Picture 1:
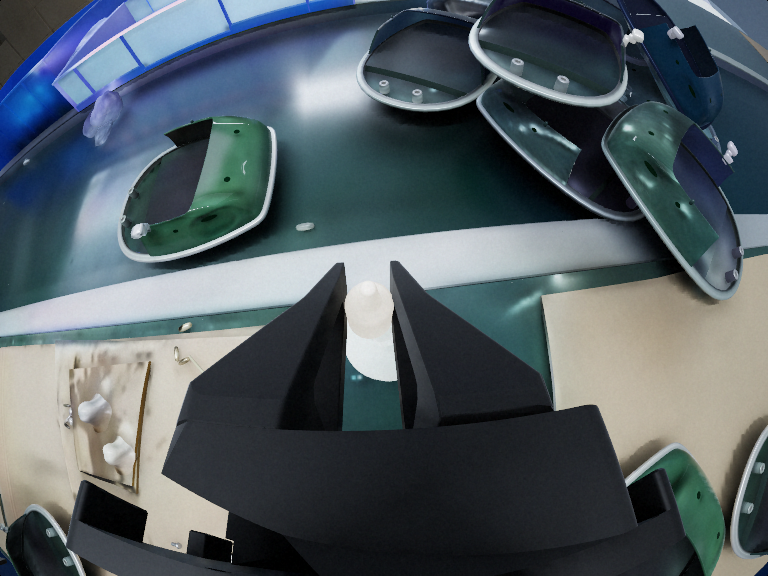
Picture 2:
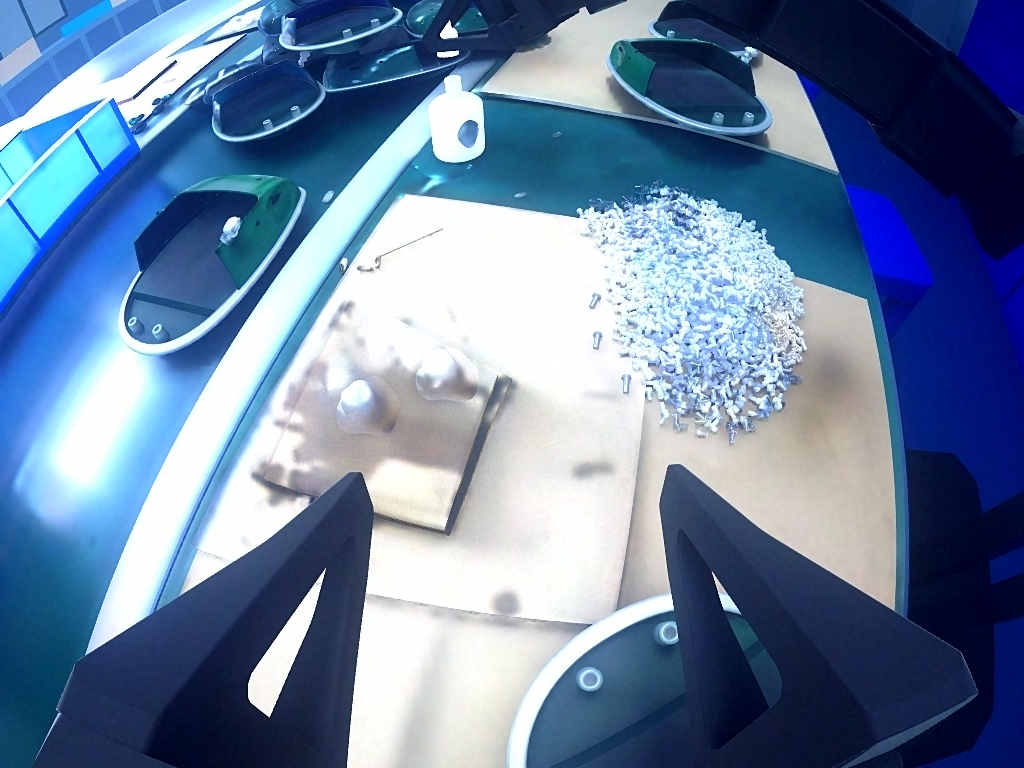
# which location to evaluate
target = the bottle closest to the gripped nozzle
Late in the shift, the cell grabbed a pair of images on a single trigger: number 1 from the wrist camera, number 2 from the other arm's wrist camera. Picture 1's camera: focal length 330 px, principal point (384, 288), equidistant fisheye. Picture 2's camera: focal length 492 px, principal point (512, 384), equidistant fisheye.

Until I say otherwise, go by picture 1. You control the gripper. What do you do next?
Tilt the gripped nozzle's back end 5° to the left, pivoting on its lower end. Move the gripped nozzle 2.4 mm to the right. Then push it straight on.
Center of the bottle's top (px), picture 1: (381, 328)
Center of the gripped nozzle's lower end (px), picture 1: (369, 317)
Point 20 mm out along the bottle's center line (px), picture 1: (376, 318)
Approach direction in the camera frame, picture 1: [0.08, 0.30, 0.95]
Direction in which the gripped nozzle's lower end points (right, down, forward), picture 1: [0.00, 0.32, 0.95]
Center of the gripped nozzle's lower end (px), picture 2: (448, 54)
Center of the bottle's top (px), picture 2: (452, 78)
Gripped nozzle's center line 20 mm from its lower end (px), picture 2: (445, 31)
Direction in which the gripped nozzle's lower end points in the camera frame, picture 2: [0.02, 0.59, 0.81]
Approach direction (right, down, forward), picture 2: [0.03, 0.52, 0.85]
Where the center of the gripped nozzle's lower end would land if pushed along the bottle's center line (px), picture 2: (450, 79)
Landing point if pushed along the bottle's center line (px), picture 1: (376, 327)
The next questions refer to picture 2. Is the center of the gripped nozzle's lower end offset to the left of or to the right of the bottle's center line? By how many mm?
Left, 1.3 mm
